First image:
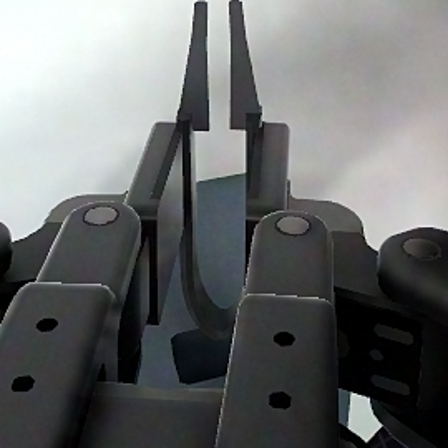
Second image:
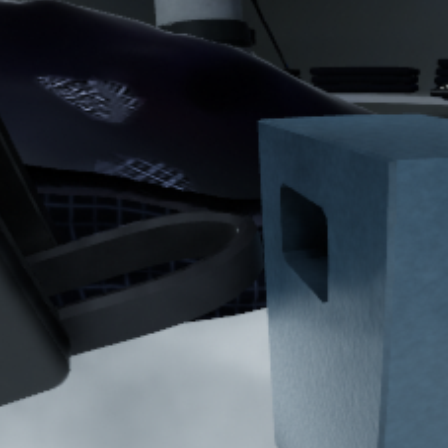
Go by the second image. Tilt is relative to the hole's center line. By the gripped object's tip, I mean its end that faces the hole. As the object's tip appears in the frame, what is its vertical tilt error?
Tip tilted up

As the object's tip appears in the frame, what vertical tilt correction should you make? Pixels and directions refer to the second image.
Tip tilted down

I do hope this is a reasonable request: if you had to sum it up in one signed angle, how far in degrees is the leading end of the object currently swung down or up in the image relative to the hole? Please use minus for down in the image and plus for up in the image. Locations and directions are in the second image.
+8°

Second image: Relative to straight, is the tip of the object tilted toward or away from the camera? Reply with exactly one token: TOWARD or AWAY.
TOWARD

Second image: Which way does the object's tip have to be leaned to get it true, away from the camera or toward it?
Away
